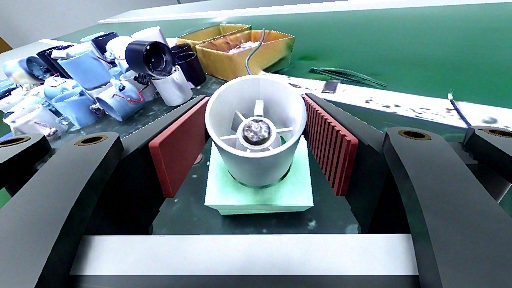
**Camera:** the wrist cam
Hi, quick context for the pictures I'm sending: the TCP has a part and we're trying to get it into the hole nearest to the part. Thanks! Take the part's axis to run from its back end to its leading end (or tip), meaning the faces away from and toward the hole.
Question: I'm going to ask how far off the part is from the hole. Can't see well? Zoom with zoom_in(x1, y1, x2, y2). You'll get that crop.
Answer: zoom_in(200, 70, 330, 200)
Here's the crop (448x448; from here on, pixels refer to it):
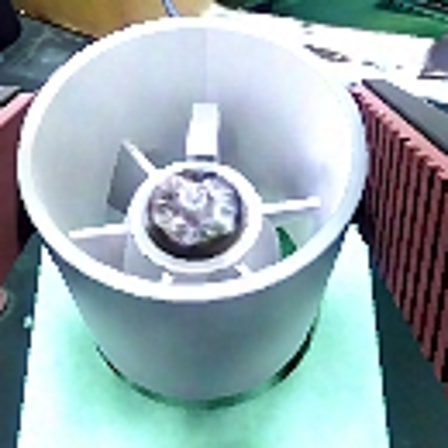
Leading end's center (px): [199, 284]
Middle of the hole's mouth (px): [202, 290]
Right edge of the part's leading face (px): [315, 271]
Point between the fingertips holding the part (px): [193, 142]
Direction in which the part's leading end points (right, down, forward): [0.03, 0.47, 0.88]
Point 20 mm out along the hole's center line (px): [198, 256]
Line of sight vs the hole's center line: 22°
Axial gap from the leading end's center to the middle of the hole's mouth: 3 mm
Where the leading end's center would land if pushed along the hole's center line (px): [199, 289]
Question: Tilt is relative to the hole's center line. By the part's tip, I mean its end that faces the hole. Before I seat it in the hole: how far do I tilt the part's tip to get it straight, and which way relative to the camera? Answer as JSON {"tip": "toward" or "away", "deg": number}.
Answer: {"tip": "away", "deg": 3}
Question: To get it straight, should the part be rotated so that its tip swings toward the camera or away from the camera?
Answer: Away from the camera
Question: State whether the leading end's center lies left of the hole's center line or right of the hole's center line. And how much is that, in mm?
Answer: Left, 1 mm
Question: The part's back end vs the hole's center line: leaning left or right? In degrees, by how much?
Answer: Right, 2°
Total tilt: 3°
